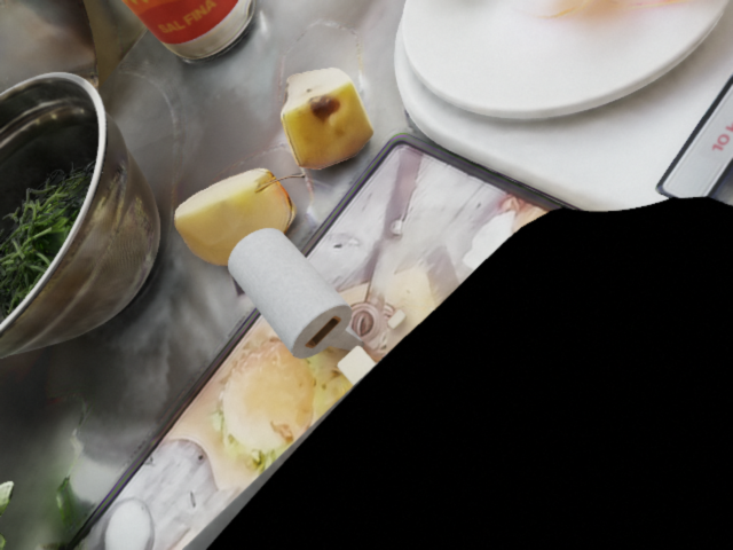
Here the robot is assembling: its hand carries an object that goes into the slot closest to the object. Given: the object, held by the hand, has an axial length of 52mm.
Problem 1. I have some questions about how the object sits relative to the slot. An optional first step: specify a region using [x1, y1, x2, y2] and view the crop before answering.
[270, 280, 390, 400]
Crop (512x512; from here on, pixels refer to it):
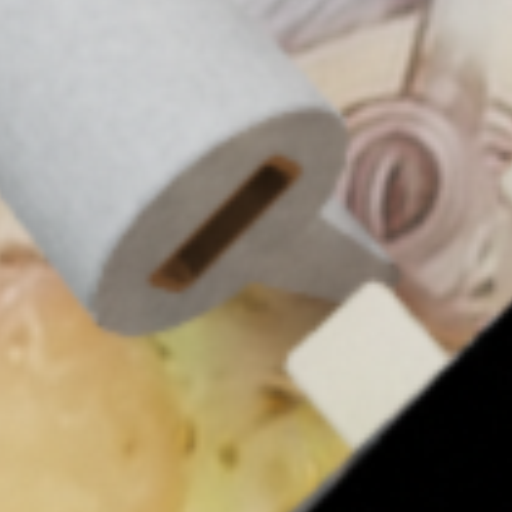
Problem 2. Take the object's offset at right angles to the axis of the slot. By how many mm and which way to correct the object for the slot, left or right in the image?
1.6 mm left
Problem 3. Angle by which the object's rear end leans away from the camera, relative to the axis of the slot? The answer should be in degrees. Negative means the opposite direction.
0
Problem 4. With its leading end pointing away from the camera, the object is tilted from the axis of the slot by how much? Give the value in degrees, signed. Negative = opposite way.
0
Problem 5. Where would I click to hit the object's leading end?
(331,320)
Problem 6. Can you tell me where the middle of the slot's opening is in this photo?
(227,225)
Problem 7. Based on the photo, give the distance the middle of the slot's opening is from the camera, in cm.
16.0 cm
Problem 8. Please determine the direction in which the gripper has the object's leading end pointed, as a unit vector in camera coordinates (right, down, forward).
[-0.63, -0.64, 0.44]
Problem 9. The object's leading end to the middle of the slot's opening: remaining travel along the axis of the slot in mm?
14.0 mm
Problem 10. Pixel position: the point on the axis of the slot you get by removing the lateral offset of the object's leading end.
(317,332)
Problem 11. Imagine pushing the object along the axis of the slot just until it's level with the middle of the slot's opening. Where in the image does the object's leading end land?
(240,214)
